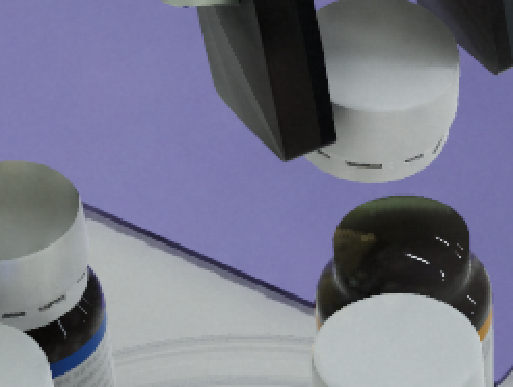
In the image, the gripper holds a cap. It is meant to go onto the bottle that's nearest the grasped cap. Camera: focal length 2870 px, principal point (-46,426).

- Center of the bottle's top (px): (401,238)
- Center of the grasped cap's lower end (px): (368,125)
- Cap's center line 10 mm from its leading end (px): (374,71)
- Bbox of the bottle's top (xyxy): [332, 195, 469, 284]
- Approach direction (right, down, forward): [0.13, 0.71, 0.69]
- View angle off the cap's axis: 44°
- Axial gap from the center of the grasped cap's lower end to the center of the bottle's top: 18.4 mm
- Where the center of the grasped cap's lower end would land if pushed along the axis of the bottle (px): (373,231)
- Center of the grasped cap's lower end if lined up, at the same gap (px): (397,132)
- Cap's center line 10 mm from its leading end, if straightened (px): (365,64)
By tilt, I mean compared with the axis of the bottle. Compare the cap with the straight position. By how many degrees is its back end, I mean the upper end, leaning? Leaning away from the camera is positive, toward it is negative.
-8°
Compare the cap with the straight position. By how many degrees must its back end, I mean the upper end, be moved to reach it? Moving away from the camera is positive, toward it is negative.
+8°
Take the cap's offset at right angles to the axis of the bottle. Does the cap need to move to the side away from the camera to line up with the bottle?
No
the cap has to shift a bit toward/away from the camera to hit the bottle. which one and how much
toward, 1.9 mm
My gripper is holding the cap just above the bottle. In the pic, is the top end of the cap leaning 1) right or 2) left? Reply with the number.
1
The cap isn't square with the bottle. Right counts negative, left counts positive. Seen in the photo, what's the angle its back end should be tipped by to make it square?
6°
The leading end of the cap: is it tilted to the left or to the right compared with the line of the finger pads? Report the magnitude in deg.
Left, 5°
